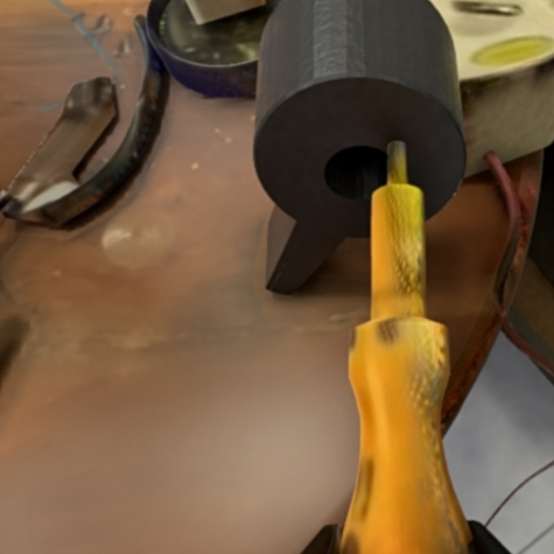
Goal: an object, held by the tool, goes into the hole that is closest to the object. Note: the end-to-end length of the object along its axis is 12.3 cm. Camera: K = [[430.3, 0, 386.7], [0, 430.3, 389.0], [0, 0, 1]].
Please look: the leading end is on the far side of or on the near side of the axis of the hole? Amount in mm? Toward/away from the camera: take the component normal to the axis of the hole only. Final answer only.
near side, 9 mm
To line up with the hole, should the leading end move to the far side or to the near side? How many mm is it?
far side, 9 mm
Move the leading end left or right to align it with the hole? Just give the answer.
left
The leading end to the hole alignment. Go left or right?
left
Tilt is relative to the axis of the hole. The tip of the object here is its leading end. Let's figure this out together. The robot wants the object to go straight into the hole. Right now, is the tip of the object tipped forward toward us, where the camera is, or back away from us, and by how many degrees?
Forward toward us, 14 degrees.
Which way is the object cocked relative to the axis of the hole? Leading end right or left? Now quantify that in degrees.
right, 1°
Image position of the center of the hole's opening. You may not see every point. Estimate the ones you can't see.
[361, 176]
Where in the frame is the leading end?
[397, 146]
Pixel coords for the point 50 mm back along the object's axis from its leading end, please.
[401, 376]
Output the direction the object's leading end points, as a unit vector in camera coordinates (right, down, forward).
[-0.02, -1.00, 0.03]
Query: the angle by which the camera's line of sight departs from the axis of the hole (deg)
48°
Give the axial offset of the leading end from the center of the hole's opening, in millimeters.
1 mm
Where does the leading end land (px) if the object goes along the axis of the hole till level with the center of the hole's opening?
[396, 144]
